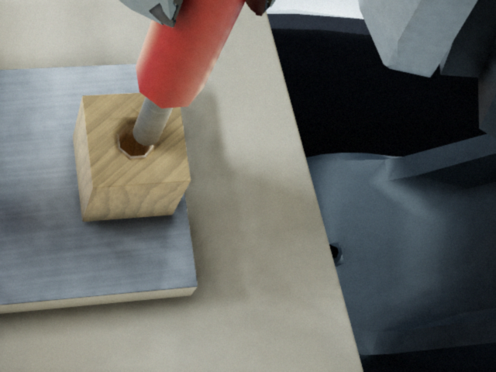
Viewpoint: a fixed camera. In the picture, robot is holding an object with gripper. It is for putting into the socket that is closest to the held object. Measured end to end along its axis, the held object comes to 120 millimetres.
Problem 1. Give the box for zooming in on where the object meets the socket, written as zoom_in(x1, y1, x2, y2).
zoom_in(100, 80, 200, 180)
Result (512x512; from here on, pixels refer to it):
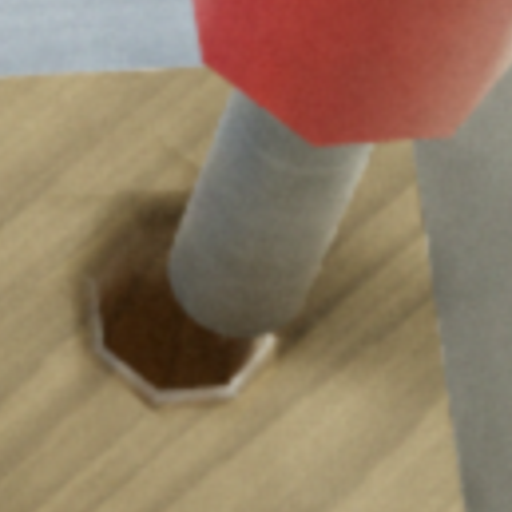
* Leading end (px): (238, 275)
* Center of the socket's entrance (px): (187, 298)
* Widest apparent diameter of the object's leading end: 144 px
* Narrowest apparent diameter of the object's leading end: 130 px
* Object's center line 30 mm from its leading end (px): (322, 70)
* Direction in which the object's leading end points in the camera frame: [-0.23, 0.34, 0.91]
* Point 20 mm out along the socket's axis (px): (234, 171)
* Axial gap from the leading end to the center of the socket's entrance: 1.6 mm
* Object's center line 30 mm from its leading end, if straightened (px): (315, 77)
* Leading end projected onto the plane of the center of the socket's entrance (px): (234, 285)
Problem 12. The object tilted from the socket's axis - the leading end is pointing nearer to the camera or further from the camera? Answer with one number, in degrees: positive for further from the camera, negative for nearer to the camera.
-1.0
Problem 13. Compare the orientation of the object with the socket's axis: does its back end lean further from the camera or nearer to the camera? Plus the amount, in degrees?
Further, 1.0 deg
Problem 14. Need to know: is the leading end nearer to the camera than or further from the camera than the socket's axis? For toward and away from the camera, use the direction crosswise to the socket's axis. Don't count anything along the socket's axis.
Further
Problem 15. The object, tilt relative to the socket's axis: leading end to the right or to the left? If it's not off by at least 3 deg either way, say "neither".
neither
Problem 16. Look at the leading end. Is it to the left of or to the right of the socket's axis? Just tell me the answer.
Right
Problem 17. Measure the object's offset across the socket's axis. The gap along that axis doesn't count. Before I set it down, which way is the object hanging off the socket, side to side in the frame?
Right
